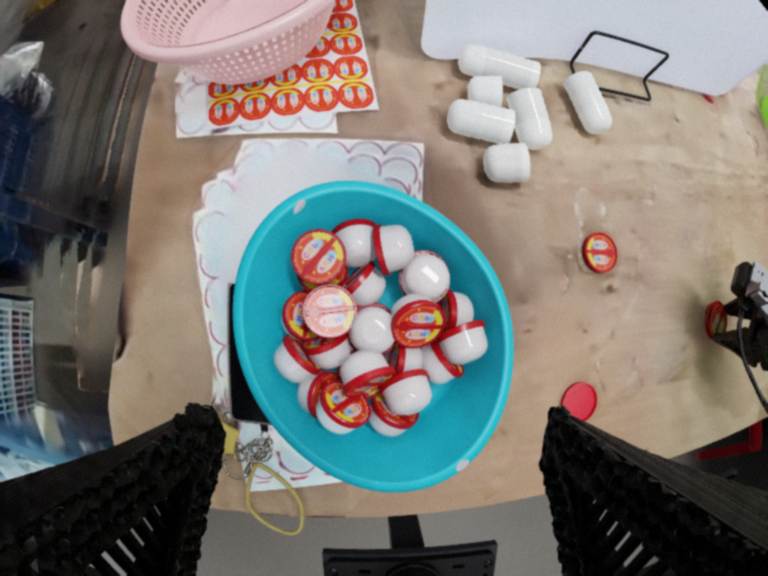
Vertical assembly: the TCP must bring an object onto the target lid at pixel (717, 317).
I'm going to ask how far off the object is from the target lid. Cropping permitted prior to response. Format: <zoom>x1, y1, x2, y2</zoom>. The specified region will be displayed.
<zoom>650, 290, 750, 390</zoom>
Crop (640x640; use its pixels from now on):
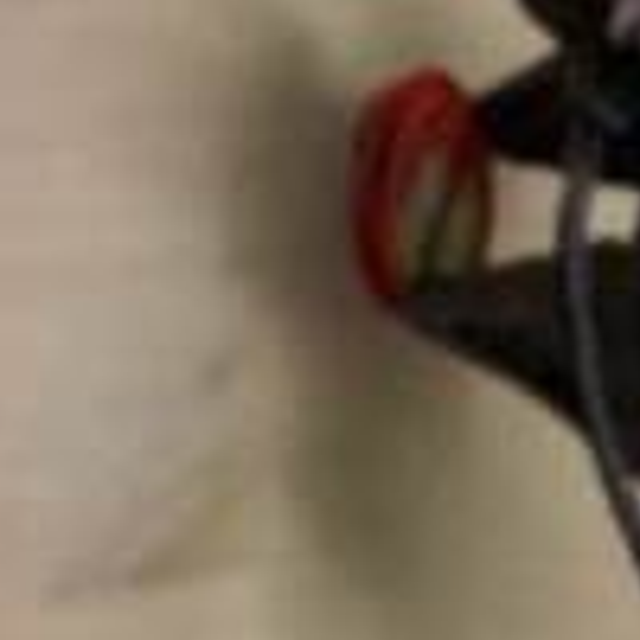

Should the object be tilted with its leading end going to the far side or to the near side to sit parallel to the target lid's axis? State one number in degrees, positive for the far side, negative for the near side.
7

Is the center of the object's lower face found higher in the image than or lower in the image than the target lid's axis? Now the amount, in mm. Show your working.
Leading end at (433, 210), target lid at (433, 178)
Gap along the axis ≈ 6.9 mm
Pushed straight on, it lands at (412, 211)
Its miss has a component of 31.9 px toward the bottom of the picture
Scale that way ≈ 4.4 px/mm
Offset = 31.9 / 4.4 = 7.2 mm
So: lower, 7.2 mm

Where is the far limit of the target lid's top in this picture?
(490, 175)

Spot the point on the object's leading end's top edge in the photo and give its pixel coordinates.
(437, 98)

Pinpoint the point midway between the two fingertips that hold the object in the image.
(438, 217)

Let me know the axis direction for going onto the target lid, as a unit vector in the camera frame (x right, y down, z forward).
[-0.02, 0.10, 0.99]
